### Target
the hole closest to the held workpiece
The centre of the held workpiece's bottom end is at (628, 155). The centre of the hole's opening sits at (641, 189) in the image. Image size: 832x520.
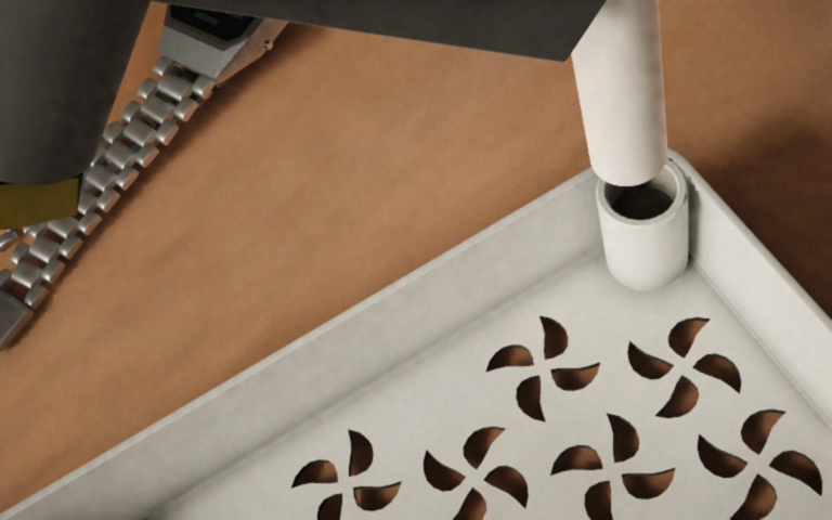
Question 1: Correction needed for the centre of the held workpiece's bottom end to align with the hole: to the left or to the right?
Right

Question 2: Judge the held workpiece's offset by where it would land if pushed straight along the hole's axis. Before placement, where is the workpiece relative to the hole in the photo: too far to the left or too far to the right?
It's too far to the left.

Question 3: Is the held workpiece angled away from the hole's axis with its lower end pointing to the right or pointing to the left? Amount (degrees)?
0.7° right

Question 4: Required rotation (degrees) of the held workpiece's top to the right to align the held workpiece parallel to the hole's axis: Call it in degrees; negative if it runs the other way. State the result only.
0.7

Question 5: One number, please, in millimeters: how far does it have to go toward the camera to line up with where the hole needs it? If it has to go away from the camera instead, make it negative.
-5.5 mm

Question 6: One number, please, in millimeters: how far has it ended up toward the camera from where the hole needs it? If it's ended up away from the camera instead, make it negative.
+5.5 mm

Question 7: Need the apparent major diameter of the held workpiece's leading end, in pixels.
77

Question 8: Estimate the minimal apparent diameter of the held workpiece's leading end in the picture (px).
61

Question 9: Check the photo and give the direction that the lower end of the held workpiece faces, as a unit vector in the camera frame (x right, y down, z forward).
[0.25, 0.49, 0.83]

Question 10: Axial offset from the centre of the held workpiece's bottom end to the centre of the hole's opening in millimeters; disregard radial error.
18.6 mm

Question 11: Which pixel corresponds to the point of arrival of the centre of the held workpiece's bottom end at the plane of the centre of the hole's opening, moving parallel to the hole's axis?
(634, 216)
